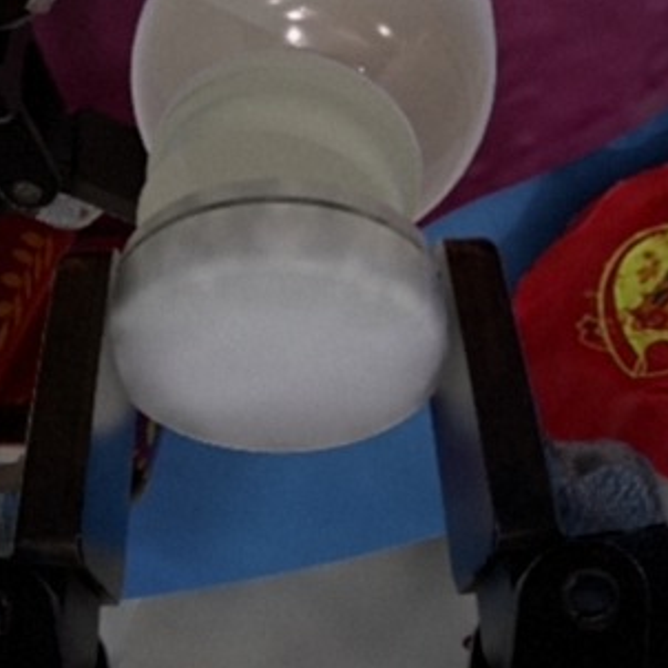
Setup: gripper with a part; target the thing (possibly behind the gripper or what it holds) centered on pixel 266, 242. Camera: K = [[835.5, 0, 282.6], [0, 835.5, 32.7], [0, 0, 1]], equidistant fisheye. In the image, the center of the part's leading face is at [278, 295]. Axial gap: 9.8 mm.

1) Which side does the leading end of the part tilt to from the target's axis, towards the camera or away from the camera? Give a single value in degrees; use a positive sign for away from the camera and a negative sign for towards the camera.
-6
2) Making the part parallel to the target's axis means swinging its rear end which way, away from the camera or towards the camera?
towards
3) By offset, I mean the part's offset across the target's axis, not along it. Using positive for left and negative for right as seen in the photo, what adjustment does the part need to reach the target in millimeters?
+3 mm
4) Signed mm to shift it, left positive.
3 mm
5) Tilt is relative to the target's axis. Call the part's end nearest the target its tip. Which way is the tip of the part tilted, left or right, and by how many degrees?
Left, 9 degrees
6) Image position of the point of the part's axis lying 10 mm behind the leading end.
[277, 362]
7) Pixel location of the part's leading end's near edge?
[310, 179]
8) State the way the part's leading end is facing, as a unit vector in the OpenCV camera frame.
[0.01, -0.54, 0.84]
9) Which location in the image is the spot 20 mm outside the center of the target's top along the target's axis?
[238, 352]
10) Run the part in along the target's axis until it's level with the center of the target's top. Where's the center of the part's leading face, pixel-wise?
[289, 244]
